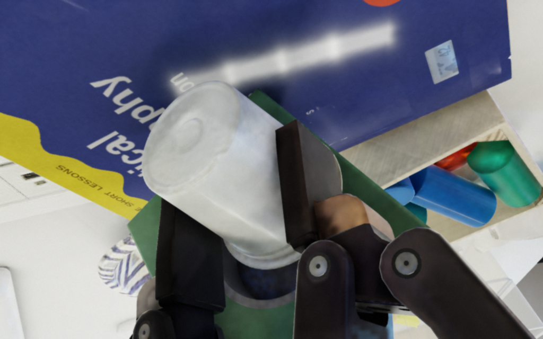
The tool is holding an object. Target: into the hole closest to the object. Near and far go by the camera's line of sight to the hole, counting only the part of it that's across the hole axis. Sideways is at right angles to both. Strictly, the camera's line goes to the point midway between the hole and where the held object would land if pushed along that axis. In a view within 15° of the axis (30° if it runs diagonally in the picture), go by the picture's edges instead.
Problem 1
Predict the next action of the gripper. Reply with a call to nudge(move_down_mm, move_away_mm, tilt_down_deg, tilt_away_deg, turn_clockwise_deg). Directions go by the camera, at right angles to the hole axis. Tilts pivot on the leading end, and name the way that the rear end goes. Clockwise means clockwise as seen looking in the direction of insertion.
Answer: nudge(10.9, 4.5, -2, -4, 0)
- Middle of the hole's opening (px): [269, 230]
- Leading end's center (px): [277, 198]
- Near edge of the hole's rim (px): [317, 268]
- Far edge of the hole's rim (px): [230, 200]
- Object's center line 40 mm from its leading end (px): [200, 142]
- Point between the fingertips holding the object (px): [242, 169]
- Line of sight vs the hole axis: 37°
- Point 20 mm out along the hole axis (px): [240, 210]
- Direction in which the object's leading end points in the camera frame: [0.56, 0.45, 0.70]

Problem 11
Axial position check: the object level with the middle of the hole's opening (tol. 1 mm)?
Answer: No
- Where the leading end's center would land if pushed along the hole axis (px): [294, 212]
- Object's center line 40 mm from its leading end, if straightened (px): [207, 142]
